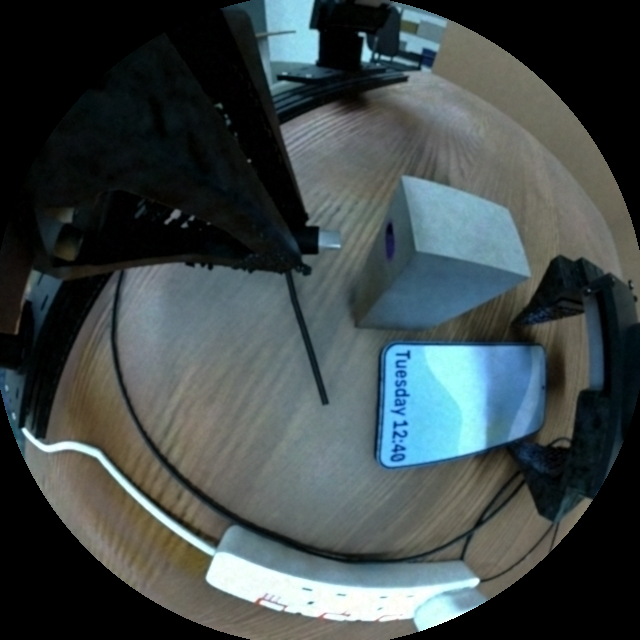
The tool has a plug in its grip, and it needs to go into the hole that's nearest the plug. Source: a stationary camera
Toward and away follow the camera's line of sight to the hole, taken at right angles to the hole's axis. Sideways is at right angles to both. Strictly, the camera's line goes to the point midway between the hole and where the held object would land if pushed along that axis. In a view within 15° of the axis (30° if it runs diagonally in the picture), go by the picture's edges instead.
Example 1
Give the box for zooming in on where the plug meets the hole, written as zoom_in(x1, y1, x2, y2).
zoom_in(270, 170, 410, 310)
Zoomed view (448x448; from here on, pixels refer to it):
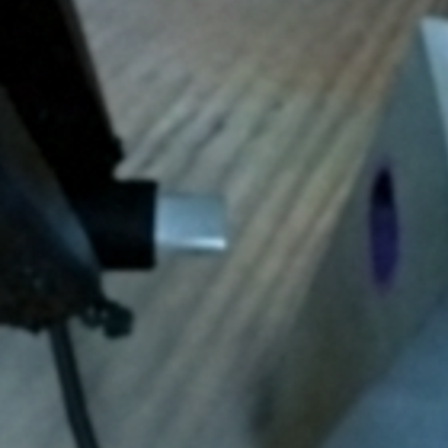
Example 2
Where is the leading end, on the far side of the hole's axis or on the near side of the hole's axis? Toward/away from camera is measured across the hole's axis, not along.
far side
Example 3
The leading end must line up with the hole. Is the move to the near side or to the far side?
near side
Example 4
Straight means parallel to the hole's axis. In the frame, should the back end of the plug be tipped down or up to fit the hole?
up
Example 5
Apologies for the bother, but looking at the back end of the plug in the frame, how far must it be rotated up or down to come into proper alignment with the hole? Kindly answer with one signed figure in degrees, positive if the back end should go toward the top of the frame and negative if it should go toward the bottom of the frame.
+3°
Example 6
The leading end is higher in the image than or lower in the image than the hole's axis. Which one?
lower
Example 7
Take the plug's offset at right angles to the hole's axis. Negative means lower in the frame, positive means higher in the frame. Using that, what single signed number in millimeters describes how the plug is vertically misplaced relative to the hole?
-1.9 mm
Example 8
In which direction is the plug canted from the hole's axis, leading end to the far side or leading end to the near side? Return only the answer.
near side
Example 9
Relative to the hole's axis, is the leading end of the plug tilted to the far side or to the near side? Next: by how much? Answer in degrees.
near side, 4 degrees
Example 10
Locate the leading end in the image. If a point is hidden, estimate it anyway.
x=226, y=224
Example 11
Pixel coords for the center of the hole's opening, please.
x=382, y=224
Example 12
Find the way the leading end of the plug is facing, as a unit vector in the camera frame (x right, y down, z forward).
[1.00, 0.03, -0.08]
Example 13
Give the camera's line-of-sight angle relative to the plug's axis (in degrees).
90 degrees
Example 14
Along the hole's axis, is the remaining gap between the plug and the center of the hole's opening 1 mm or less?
no
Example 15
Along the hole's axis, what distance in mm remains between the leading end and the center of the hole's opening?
15.3 mm
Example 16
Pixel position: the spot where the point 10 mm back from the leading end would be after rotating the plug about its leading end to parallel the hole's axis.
x=137, y=218
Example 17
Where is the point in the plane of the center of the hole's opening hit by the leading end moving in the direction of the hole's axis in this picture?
x=358, y=238
